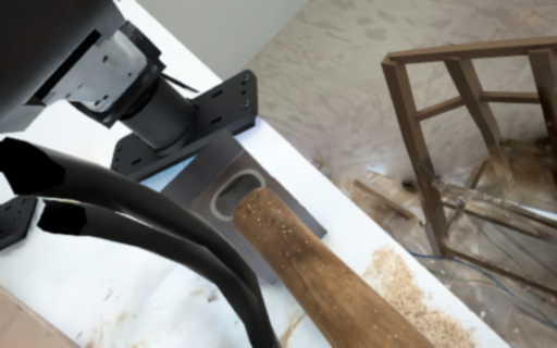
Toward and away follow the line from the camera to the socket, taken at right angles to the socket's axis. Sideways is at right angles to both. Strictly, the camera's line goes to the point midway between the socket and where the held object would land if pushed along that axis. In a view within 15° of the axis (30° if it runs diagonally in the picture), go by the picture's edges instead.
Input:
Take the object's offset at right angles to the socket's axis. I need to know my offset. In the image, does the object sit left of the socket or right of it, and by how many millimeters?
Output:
Right of it, 2 mm
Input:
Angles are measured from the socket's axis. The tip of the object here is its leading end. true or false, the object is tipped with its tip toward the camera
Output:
false
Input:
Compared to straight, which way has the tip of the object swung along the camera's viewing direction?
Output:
Away from the camera
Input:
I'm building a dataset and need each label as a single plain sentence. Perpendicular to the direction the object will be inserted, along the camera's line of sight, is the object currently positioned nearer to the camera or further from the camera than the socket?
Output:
It is positioned nearer to the camera.
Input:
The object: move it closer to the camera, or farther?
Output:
Farther
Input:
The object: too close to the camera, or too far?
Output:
Too close
